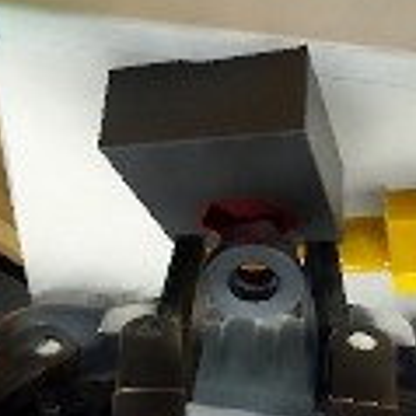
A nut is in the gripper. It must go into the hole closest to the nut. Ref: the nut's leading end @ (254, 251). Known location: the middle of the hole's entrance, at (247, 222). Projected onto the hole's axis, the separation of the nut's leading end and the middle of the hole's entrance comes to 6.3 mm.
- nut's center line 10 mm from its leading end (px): (253, 278)
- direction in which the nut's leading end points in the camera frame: [0.13, -0.60, 0.79]
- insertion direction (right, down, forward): [0.11, -0.90, 0.43]
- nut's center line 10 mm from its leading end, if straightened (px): (252, 289)
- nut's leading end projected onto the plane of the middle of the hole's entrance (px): (255, 227)
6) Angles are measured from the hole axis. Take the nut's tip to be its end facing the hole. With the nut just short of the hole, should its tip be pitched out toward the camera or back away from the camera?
Out toward the camera
